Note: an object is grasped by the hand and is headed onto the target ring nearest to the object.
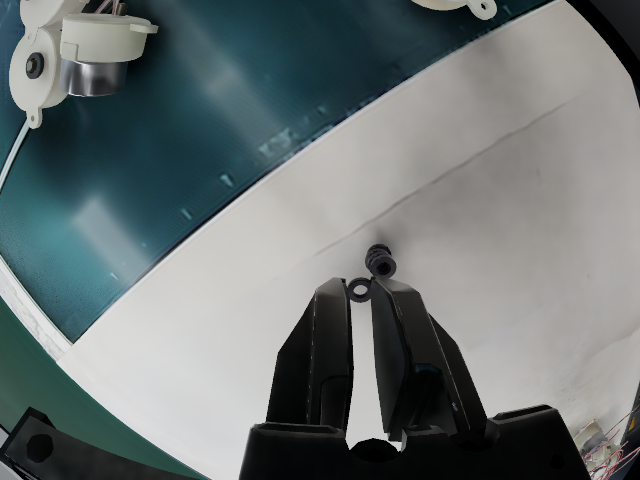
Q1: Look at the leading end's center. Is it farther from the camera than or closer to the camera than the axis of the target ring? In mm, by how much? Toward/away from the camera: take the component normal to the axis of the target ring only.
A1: 3 mm farther

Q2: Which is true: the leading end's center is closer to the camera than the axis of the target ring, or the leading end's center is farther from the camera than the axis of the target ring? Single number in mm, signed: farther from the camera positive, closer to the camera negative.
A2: +3

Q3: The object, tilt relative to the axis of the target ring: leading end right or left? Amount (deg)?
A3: 1 degree right

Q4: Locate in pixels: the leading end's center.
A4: [360, 288]

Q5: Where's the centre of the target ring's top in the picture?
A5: [383, 268]

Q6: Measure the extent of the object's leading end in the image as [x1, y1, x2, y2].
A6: [346, 276, 373, 299]

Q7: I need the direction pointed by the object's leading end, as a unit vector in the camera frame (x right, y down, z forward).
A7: [0.04, -0.40, 0.92]

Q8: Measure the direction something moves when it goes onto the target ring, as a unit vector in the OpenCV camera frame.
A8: [0.03, -0.41, 0.91]

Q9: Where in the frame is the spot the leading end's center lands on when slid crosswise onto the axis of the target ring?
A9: [386, 276]
